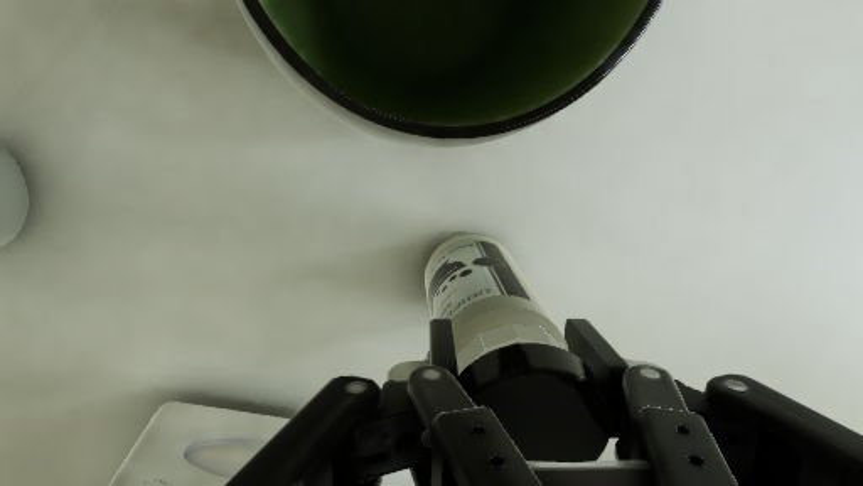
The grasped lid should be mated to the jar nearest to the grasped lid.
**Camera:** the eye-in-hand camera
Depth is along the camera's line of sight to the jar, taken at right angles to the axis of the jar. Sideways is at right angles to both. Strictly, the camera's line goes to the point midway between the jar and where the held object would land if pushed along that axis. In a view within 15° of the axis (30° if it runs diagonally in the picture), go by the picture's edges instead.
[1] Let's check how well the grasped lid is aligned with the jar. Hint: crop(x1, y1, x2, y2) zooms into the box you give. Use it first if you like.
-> crop(380, 216, 650, 486)
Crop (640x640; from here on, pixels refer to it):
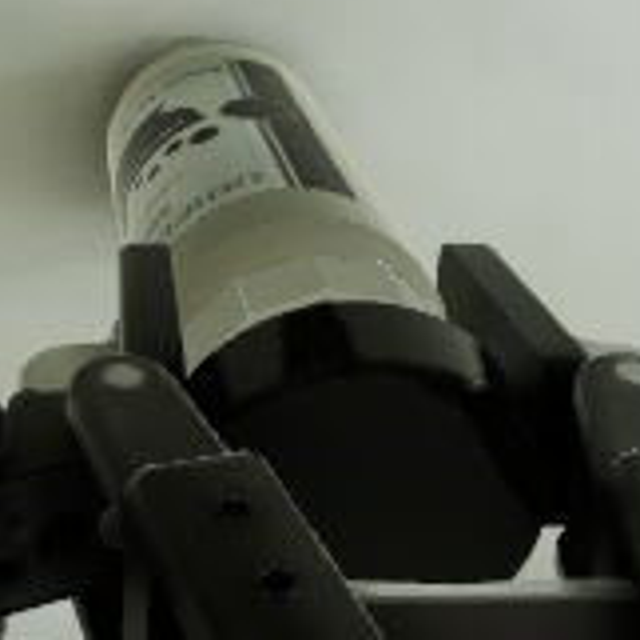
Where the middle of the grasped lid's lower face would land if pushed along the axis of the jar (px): (327, 421)
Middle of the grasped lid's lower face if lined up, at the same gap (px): (335, 447)
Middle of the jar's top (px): (324, 421)
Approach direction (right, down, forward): [-0.09, -0.35, 0.93]
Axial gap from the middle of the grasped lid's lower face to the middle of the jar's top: 5.1 mm

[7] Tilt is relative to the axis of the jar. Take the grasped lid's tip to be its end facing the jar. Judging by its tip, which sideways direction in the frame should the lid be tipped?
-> Left

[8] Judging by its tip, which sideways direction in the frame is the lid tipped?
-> Right

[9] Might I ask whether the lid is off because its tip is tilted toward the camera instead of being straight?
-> Yes
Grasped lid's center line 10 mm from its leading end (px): (354, 509)
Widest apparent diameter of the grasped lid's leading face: 360 px
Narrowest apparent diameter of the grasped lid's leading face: 274 px
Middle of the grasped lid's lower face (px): (338, 447)
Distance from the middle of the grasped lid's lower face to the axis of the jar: 0.4 mm
